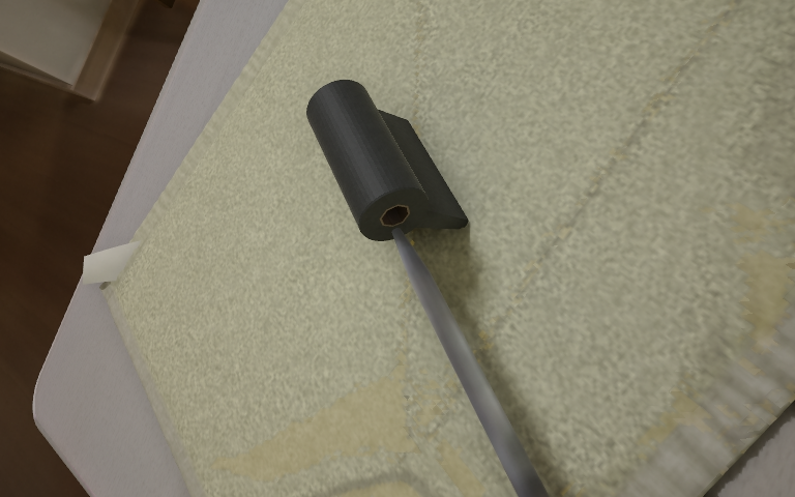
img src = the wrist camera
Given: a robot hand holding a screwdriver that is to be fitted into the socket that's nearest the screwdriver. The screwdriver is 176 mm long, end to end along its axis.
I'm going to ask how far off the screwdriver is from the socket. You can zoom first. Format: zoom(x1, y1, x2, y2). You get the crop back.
zoom(330, 180, 470, 320)
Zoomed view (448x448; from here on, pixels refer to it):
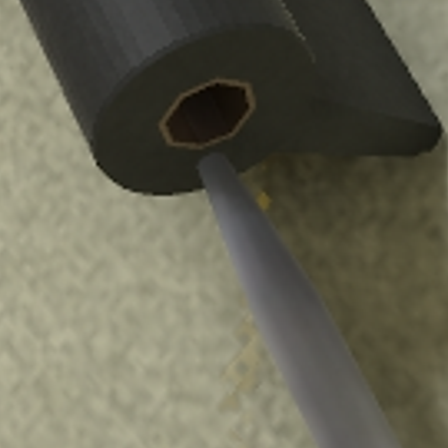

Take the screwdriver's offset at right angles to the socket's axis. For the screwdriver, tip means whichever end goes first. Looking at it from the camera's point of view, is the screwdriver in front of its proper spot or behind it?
behind

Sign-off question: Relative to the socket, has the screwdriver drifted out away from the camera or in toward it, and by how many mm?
Out away from the camera, 3.9 mm

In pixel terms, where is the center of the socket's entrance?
(207, 115)

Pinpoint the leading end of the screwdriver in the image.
(209, 159)

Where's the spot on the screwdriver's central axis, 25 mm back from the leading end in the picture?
(322, 383)

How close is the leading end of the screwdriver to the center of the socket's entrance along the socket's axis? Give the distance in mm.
1.6 mm

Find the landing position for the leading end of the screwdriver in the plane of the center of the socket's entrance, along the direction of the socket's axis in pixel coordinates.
(203, 146)

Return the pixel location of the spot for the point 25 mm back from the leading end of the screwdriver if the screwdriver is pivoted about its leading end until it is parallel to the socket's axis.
(323, 381)
